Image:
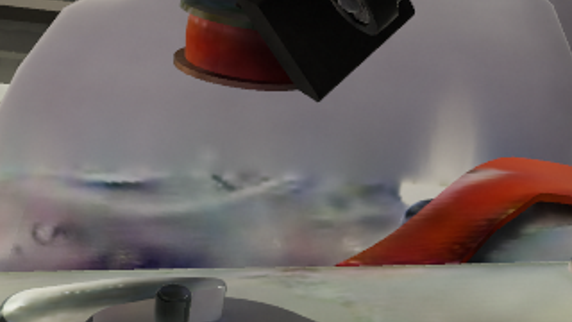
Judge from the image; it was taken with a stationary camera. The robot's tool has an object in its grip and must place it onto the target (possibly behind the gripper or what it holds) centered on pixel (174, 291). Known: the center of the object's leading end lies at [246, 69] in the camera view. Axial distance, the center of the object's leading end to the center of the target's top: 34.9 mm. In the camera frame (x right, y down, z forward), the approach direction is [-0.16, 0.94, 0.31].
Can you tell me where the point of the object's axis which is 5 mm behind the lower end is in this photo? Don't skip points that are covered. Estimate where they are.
[250, 36]

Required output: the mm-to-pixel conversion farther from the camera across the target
3.2

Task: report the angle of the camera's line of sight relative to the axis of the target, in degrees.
61

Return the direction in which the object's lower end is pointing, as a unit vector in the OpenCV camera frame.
[-0.15, 0.91, 0.38]

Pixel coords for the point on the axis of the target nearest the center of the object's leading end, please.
[197, 70]

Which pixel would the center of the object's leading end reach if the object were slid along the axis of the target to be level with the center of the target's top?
[219, 279]

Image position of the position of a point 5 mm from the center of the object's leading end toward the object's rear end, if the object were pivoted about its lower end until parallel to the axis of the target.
[250, 35]

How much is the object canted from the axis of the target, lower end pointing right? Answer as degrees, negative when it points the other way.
+1

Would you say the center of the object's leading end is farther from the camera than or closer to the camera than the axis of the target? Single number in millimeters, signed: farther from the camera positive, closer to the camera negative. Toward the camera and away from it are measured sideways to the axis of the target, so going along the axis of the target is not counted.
+5

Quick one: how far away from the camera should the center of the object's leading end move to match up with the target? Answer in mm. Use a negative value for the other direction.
-5

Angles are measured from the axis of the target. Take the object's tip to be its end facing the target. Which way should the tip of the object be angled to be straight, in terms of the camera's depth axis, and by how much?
Toward the camera, 4°

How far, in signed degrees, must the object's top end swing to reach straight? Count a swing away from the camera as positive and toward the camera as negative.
+4°
